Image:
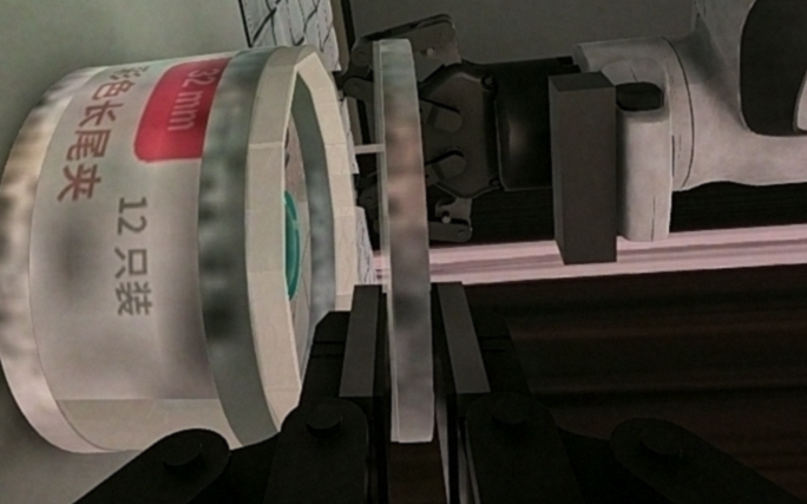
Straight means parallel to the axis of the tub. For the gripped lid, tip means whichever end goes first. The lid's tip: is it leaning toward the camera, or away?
toward

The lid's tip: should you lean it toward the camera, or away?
away

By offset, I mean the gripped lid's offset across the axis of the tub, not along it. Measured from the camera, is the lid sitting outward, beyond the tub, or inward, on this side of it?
Outward

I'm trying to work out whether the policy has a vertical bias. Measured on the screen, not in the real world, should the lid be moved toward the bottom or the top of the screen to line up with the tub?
Bottom
